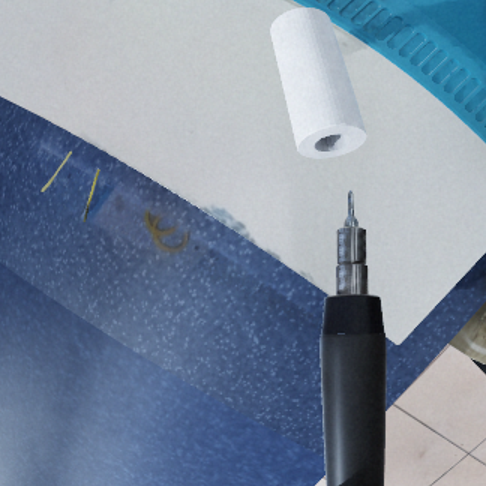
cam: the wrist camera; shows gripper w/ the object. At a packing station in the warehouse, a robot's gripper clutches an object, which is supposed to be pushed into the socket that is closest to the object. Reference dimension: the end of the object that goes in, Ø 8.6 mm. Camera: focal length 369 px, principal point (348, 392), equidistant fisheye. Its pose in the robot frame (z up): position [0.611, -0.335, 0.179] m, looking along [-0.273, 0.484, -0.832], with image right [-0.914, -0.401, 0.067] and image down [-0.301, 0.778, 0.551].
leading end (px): (350, 190)
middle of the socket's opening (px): (332, 143)
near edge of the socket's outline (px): (330, 135)
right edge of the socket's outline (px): (350, 139)

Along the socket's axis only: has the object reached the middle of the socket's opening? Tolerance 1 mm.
no
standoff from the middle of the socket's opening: 15.8 mm
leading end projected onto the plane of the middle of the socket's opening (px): (338, 142)

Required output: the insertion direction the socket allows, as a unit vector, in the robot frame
[0.54, -0.75, -0.38]

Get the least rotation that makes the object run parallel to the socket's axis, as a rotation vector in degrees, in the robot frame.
[3, -3, 11]

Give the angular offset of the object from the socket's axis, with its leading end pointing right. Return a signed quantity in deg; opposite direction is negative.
11

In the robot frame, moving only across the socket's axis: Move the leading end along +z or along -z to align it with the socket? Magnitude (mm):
0.2 mm +z

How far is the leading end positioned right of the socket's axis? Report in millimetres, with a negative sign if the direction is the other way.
1.7

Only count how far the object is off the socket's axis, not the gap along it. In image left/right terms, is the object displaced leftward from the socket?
No

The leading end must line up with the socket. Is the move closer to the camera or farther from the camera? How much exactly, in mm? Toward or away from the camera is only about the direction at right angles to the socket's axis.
0.4 mm closer
